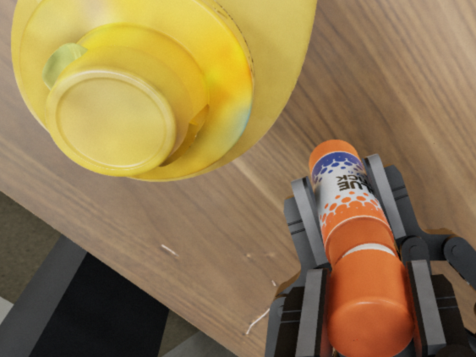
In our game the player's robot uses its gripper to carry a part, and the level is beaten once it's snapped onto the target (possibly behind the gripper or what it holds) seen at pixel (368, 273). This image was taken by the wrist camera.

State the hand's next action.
Tilt the part's tail end 10 degrees to the right, pivoting on its leading end. Then push it straight on.

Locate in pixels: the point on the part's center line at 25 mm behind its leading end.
(371, 334)

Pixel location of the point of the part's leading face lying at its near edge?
(359, 249)

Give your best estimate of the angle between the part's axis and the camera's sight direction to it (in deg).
41 degrees

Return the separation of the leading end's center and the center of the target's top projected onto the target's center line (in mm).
4 mm

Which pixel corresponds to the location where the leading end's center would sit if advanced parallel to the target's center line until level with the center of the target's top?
(366, 273)
